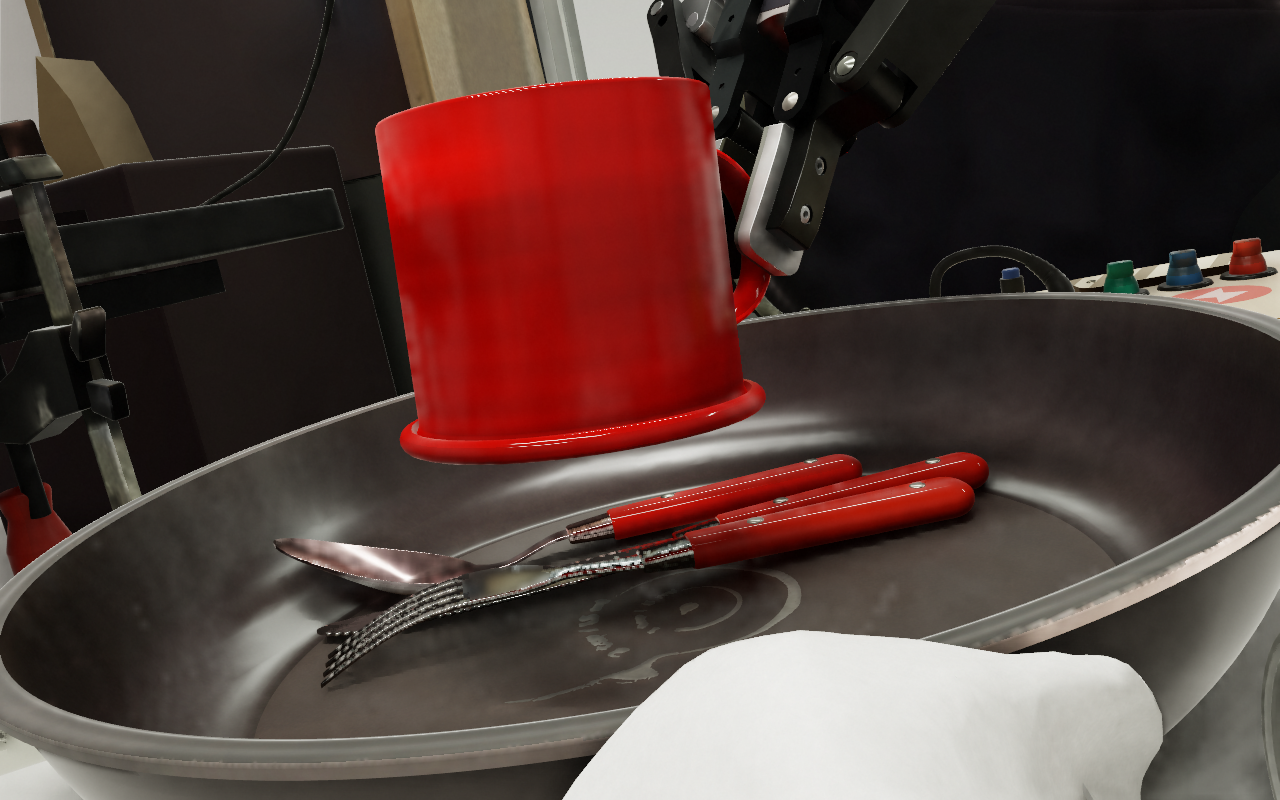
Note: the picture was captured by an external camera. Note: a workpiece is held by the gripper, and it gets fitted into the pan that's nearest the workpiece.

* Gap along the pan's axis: 5 mm
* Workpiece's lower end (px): [586, 426]
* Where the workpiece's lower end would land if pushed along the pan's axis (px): [590, 446]
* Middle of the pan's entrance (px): [638, 431]
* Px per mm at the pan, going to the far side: 0.9
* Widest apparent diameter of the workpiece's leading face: 360 px
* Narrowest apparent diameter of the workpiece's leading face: 61 px
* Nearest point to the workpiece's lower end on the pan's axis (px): [634, 411]
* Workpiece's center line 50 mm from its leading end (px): [559, 228]
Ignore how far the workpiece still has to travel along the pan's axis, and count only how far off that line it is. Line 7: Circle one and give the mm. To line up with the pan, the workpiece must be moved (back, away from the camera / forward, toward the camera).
Back, away from the camera, 6 mm
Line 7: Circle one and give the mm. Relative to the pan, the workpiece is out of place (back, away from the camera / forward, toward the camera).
Forward, toward the camera, 6 mm
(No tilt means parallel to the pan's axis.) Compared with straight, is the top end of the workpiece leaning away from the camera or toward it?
Away
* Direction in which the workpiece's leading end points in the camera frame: [0.13, 0.98, 0.15]
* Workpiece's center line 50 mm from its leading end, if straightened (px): [545, 231]
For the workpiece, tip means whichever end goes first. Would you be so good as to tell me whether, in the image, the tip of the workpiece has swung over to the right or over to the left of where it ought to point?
It has swung 4° over to the left.
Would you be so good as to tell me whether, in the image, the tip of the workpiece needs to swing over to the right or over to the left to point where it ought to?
It needs to swing 4° over to the right.
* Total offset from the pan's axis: 14 mm
